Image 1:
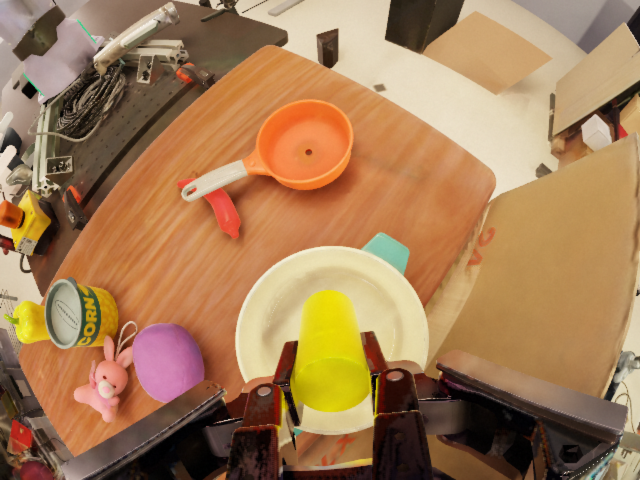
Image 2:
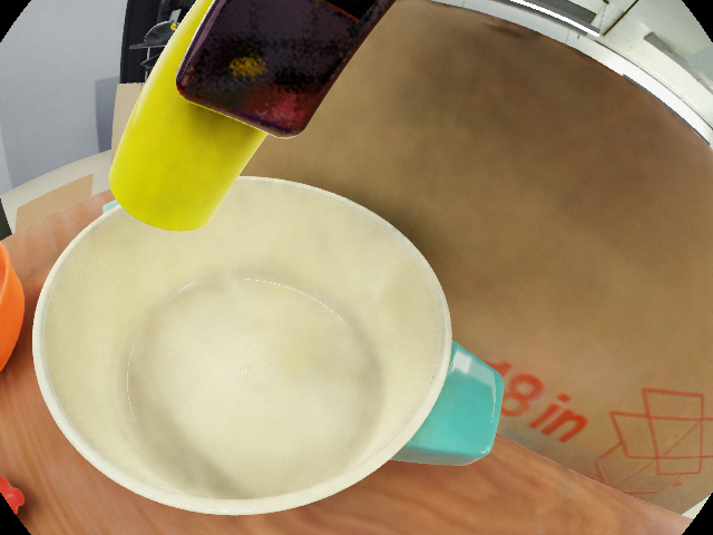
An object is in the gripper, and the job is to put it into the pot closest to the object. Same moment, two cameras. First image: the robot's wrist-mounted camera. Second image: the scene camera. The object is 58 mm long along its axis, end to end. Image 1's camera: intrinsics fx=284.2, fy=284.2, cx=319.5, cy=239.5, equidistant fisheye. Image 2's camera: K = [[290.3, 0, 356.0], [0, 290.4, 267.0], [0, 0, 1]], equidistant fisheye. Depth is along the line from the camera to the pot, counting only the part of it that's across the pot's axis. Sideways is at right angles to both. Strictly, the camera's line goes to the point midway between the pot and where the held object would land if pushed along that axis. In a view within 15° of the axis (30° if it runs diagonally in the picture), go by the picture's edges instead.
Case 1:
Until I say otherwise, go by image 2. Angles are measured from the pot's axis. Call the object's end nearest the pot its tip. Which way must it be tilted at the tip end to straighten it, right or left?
right
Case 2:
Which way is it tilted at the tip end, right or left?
left
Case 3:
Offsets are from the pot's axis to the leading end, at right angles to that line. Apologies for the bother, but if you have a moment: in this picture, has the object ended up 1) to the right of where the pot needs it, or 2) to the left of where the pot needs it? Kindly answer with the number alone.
2
